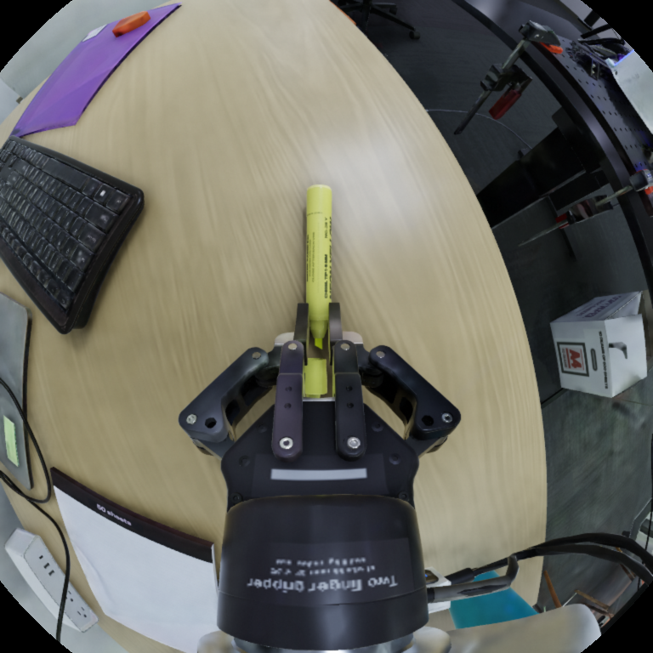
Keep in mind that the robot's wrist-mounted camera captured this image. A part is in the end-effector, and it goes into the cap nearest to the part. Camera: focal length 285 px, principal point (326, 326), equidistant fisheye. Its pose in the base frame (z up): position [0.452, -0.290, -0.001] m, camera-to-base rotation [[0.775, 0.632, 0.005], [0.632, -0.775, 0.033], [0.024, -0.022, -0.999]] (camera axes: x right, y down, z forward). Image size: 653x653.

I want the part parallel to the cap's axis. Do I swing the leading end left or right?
left
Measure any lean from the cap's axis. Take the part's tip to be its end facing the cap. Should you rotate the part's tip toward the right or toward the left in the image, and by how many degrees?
Toward the left, 3°
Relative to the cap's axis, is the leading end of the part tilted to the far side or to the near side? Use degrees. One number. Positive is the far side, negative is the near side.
4
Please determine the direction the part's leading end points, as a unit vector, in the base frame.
[0.63, -0.77, -0.07]
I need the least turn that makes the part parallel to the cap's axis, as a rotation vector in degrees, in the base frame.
[-3, -2, -3]
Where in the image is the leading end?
(320, 349)
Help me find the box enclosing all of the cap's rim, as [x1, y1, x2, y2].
[305, 357, 324, 360]
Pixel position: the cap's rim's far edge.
(315, 358)
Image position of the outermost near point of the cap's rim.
(315, 359)
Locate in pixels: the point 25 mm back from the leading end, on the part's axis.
(320, 311)
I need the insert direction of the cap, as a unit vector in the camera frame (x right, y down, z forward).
[-0.06, 1.00, -0.03]
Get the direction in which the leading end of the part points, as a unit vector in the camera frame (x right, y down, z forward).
[0.00, 1.00, 0.04]
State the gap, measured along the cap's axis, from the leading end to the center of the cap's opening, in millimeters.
7
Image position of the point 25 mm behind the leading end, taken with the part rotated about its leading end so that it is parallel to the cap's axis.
(322, 311)
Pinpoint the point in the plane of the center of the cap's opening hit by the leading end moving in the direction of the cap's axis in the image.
(319, 358)
